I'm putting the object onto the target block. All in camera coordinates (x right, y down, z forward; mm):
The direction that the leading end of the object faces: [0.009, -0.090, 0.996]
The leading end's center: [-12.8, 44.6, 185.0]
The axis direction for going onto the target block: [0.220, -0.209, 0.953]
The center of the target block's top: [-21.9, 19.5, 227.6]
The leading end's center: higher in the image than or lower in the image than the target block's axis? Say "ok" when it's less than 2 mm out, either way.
Lower
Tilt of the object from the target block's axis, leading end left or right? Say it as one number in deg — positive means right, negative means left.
-12
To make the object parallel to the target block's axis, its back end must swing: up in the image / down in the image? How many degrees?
Down, 7 degrees
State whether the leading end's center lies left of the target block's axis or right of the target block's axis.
Right
